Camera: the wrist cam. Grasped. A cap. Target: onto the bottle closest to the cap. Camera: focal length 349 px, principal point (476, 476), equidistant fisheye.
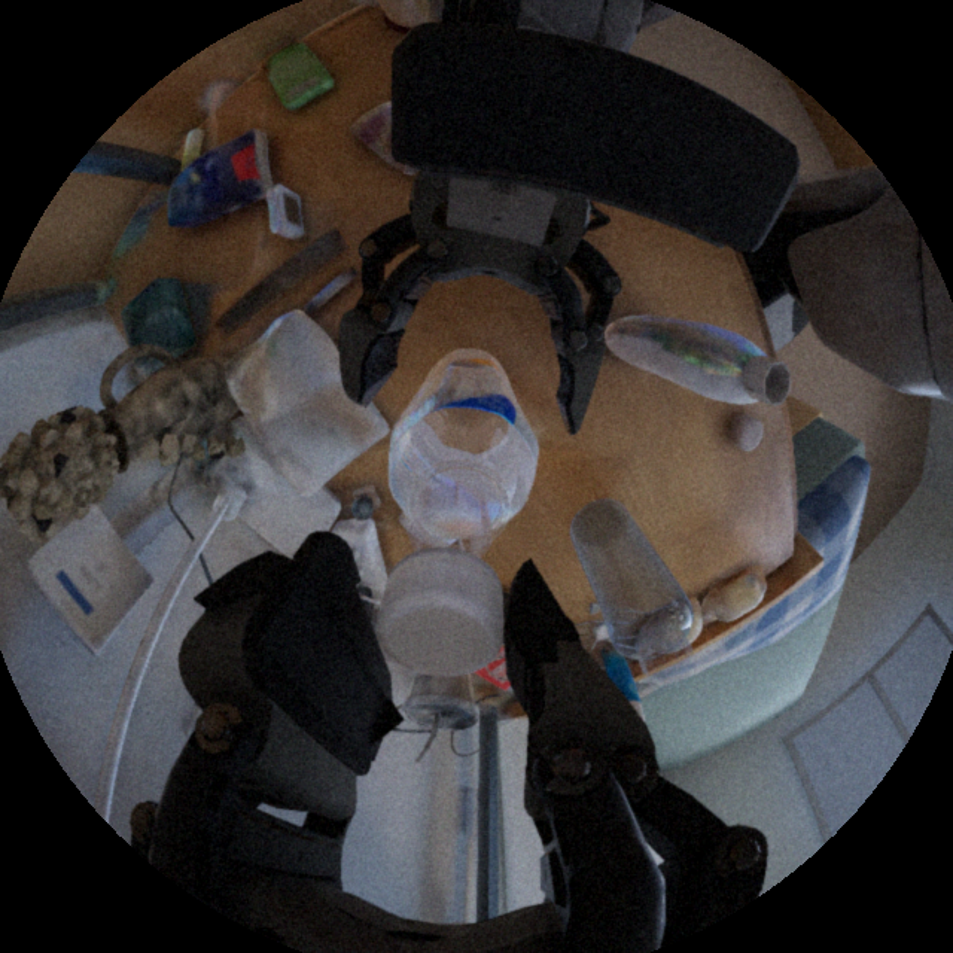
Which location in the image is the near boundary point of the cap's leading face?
(448, 546)
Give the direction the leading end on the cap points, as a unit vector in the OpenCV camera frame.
[0.00, -0.38, 0.92]
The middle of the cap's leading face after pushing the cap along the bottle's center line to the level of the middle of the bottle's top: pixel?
(447, 555)
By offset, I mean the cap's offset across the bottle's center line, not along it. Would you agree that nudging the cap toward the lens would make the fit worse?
No
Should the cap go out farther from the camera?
No
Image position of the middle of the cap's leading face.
(444, 593)
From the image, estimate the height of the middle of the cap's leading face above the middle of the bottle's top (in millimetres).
15.6
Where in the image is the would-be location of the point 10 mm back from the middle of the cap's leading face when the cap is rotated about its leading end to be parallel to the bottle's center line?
(441, 622)
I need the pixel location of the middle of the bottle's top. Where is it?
(449, 538)
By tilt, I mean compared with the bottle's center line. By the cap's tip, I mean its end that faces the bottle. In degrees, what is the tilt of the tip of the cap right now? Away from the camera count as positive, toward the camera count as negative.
+4.0°
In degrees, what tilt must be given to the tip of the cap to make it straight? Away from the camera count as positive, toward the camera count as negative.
-4.0°
